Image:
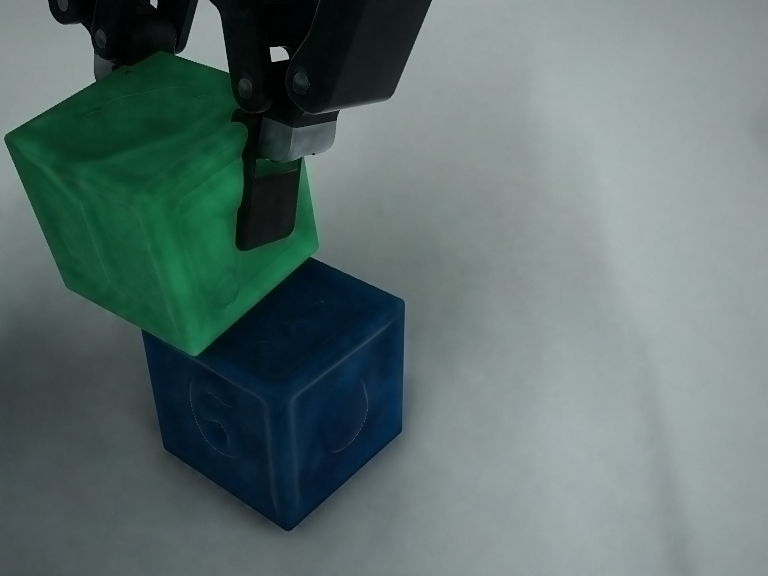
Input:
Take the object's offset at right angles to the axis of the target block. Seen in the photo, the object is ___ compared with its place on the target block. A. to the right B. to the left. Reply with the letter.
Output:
B
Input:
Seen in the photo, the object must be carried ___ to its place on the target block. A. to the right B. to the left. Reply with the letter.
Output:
A
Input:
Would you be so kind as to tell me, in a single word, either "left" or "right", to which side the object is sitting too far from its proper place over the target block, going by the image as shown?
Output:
left
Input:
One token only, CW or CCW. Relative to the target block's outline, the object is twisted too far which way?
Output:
CCW
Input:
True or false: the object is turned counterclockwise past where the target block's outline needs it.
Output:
True
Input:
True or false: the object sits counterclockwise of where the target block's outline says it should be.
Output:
True.
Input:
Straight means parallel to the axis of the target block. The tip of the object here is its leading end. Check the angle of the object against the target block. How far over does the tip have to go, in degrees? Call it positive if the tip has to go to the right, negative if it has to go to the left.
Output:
-6°
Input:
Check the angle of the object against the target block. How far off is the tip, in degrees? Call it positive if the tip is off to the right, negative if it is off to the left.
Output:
+6°
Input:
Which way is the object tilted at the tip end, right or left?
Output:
Right
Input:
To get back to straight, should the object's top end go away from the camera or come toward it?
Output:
Away
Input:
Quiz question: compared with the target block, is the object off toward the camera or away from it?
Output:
Away from it
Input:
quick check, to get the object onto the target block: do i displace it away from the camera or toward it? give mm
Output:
toward the camera, 17.7 mm
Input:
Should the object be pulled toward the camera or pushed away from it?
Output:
pulled
